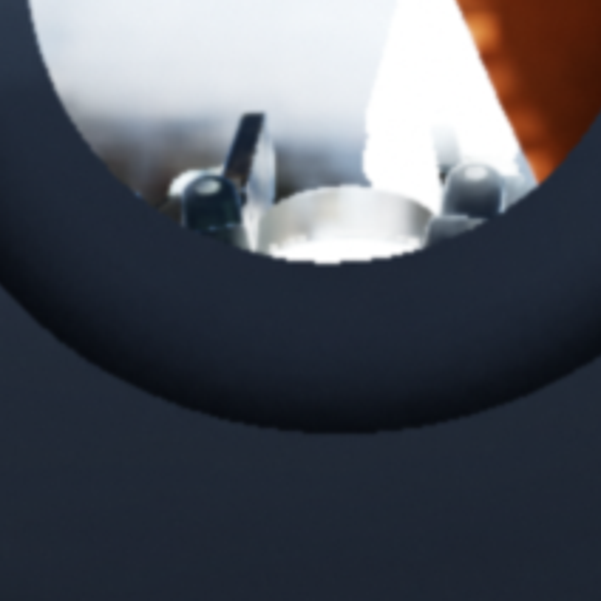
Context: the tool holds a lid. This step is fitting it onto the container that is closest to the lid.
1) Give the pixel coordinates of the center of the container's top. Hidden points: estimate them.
(435, 172)
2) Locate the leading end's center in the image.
(348, 236)
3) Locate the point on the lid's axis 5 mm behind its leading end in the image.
(348, 254)
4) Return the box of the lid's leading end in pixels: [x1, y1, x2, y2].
[254, 185, 440, 276]
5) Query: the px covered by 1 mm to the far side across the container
2.5
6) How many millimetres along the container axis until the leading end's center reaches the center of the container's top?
25.7 mm
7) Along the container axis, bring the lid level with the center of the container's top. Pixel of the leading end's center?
(370, 156)
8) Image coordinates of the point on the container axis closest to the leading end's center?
(419, 253)
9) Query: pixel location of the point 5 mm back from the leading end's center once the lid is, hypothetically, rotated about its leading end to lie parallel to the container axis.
(343, 253)
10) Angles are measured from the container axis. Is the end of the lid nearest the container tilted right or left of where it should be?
left
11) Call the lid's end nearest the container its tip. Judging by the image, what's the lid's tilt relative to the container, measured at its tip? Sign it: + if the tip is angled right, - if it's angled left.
-14.3°
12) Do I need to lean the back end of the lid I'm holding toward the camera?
Yes.
